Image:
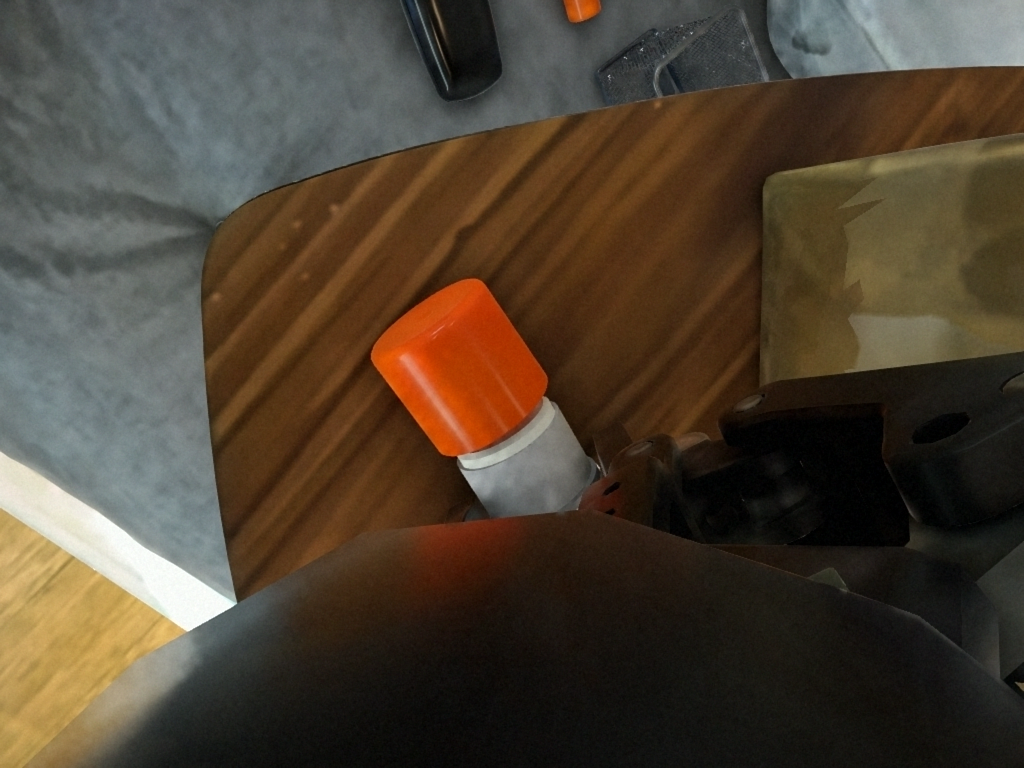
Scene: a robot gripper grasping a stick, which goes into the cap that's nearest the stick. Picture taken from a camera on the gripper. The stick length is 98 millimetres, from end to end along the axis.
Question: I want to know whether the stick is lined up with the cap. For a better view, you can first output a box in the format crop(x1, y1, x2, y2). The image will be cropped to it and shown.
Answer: crop(400, 360, 590, 550)
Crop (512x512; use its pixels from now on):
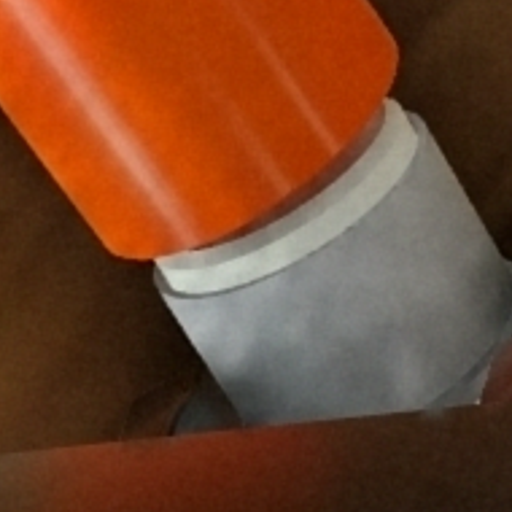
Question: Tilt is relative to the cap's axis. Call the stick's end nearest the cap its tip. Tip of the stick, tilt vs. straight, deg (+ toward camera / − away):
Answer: -2°
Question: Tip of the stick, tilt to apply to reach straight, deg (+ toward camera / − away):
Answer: 2°
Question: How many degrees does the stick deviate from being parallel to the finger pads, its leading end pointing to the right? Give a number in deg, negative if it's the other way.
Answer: -1
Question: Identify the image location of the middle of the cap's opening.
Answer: (250, 141)
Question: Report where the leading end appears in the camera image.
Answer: (268, 167)
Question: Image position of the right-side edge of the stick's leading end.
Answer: (392, 90)
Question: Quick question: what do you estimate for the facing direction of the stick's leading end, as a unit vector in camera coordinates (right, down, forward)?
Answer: [-0.49, -0.82, -0.30]
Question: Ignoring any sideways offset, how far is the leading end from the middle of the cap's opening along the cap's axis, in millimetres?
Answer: 2.6 mm
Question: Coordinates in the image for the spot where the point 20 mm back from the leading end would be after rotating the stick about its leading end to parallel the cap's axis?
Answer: (404, 355)
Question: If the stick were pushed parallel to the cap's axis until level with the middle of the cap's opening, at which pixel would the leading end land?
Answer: (250, 142)
